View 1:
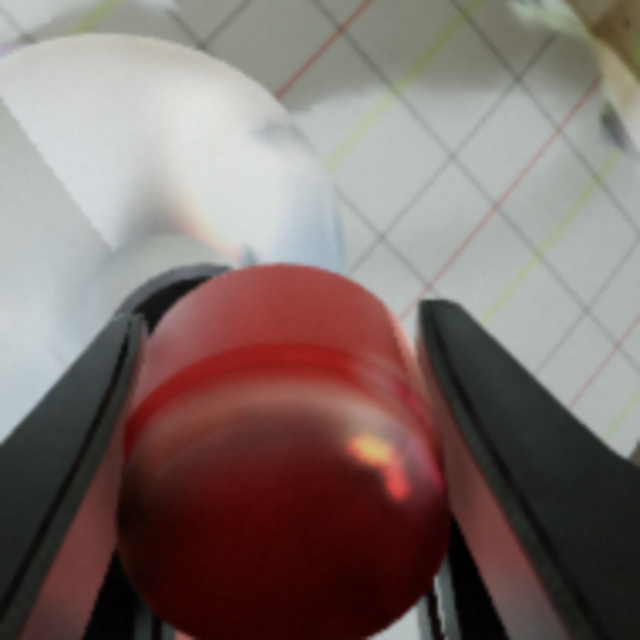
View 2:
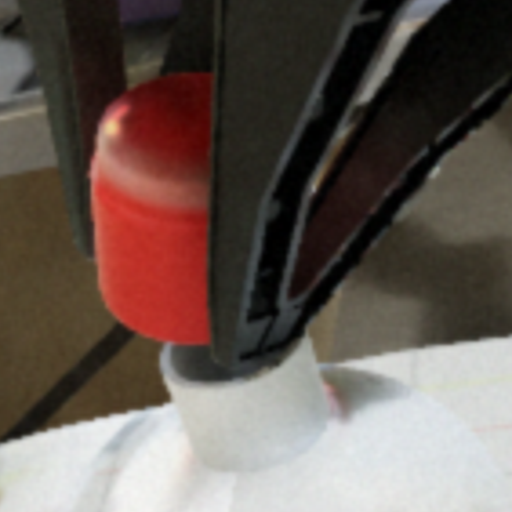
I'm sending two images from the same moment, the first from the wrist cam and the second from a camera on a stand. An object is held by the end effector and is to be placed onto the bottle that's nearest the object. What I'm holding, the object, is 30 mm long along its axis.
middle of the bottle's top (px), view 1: [200, 361]
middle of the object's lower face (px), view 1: [279, 385]
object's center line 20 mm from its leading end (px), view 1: [282, 485]
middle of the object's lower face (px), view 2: [193, 282]
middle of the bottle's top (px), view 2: [230, 343]
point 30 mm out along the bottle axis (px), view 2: [171, 169]
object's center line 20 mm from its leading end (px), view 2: [192, 177]
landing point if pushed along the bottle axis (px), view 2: [210, 330]
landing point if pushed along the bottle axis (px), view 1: [251, 359]

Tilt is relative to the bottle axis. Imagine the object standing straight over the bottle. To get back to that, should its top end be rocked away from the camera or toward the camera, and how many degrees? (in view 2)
Away from the camera, 15.3 degrees.

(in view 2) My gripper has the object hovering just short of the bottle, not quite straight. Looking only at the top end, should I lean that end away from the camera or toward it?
Away from the camera.

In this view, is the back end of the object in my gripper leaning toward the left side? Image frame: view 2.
No

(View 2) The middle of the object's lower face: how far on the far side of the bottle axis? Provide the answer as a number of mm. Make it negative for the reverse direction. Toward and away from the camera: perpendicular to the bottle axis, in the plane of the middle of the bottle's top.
5

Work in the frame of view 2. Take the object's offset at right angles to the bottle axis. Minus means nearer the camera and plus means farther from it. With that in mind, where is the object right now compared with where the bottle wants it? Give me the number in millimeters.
+5 mm

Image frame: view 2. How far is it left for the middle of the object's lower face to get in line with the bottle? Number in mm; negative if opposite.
-2

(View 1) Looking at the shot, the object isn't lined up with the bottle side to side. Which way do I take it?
Left
